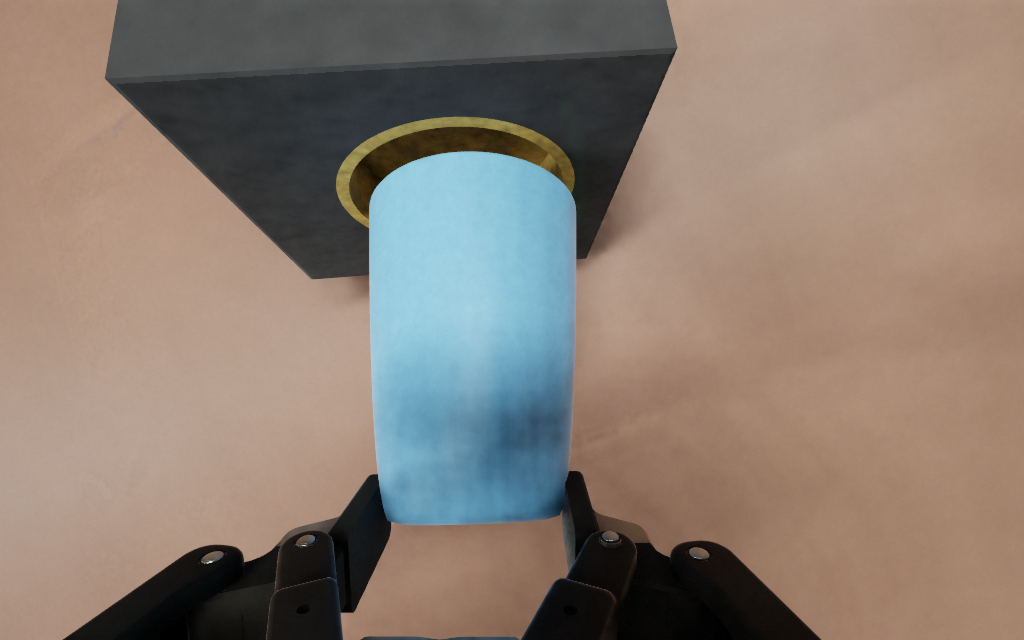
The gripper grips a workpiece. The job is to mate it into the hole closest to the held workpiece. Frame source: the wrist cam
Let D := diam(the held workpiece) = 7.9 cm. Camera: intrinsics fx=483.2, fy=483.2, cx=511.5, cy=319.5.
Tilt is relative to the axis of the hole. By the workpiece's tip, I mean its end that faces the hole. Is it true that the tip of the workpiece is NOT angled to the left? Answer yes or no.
yes
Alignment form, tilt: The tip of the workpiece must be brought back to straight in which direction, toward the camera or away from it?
The tip must be brought back 5° toward the camera.
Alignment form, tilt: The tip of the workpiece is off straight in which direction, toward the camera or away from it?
The tip is off straight by 5° away from the camera.
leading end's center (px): [474, 218]
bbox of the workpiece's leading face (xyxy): [369, 149, 575, 265]
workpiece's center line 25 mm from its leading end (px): [474, 276]
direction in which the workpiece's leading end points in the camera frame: [-0.03, -0.93, 0.36]
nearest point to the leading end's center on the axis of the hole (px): [460, 220]
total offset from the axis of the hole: 5.4 mm
